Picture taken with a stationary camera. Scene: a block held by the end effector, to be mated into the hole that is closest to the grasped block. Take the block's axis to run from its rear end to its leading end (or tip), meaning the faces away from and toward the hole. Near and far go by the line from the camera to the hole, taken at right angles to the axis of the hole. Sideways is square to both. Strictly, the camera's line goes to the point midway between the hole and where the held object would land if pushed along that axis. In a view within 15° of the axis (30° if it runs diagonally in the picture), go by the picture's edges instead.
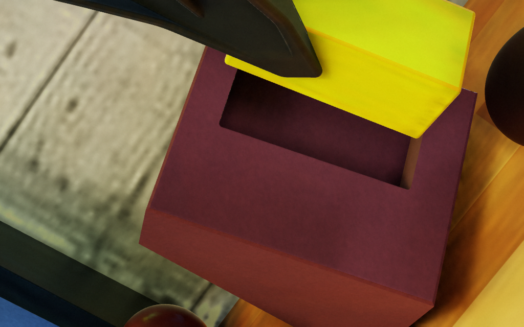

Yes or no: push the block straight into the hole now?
No. Tilt the block's rear end 4 degrees left and 4 degrees towards the camera, pivoting on its leading end. Move the block 6 mm right and 4 mm away from the camera. Then slide it straight in.

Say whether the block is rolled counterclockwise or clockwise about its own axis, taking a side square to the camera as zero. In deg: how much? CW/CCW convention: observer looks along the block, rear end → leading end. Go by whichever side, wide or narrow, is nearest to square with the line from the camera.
14 degrees counterclockwise

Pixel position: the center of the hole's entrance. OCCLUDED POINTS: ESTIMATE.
(327, 114)

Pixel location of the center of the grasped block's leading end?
(332, 63)

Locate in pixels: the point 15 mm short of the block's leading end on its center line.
(350, 35)

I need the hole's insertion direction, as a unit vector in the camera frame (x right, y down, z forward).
[-0.18, 0.40, 0.90]

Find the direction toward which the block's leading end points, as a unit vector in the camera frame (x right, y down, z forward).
[-0.28, 0.43, 0.86]

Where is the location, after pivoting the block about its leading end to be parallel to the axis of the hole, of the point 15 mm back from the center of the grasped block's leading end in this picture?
(345, 36)
